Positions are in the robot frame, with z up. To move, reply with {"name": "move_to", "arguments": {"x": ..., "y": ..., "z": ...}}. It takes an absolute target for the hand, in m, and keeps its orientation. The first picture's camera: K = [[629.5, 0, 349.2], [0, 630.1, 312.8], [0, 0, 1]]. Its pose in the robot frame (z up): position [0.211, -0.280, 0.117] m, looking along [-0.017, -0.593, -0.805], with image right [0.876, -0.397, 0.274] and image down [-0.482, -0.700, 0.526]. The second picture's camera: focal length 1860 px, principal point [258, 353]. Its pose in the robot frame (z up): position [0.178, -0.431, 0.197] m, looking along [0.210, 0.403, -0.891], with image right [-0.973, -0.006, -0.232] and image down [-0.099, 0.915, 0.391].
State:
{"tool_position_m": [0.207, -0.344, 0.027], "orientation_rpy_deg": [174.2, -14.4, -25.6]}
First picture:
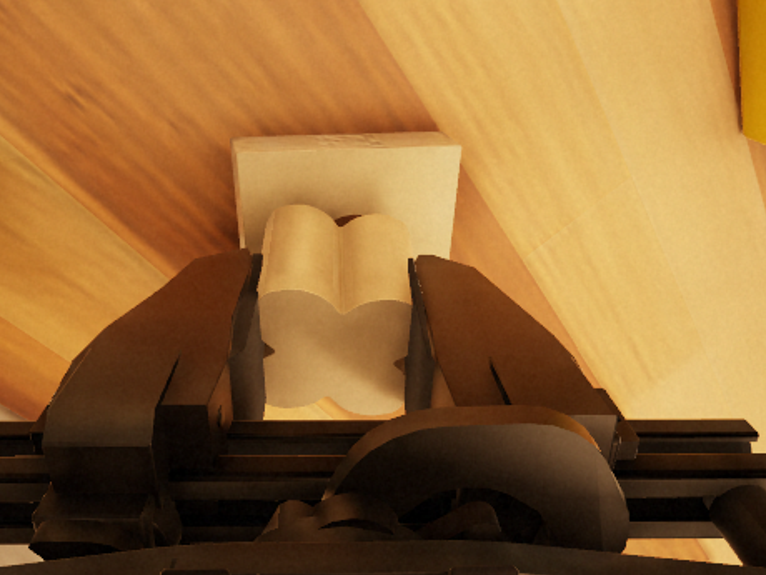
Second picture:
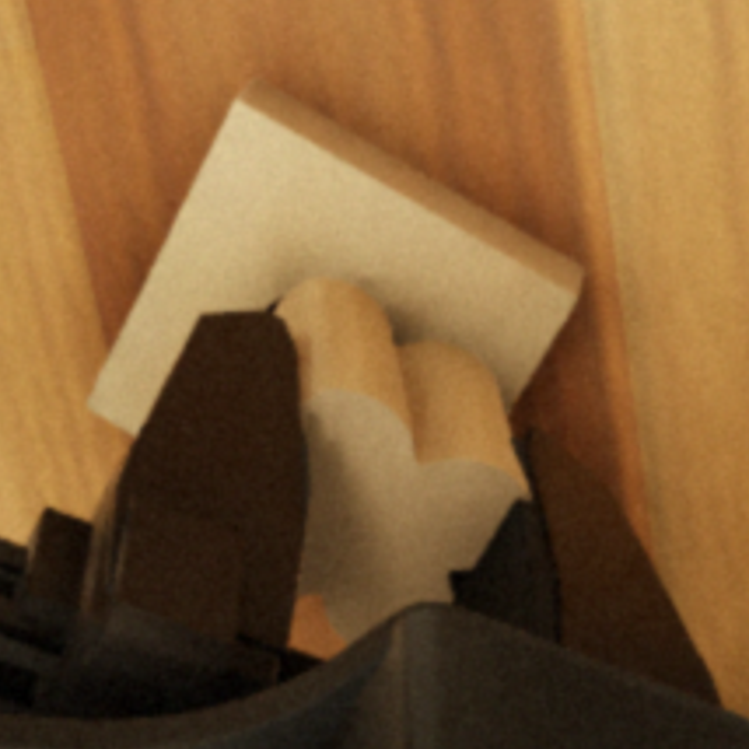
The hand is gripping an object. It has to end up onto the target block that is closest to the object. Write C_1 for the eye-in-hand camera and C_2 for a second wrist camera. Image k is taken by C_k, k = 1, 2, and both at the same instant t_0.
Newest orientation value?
[174.2, -14.4, -25.6]
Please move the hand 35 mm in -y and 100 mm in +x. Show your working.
Now at [0.207, -0.344, 0.027]
Move by [0.100, -0.035, 0.000]
x: 0.207 + 0.100 = 0.307
y: -0.344 - 0.035 = -0.379
z: 0.027 + 0.000 = 0.027
So: {"name": "move_to", "arguments": {"x": 0.307, "y": -0.379, "z": 0.027}}
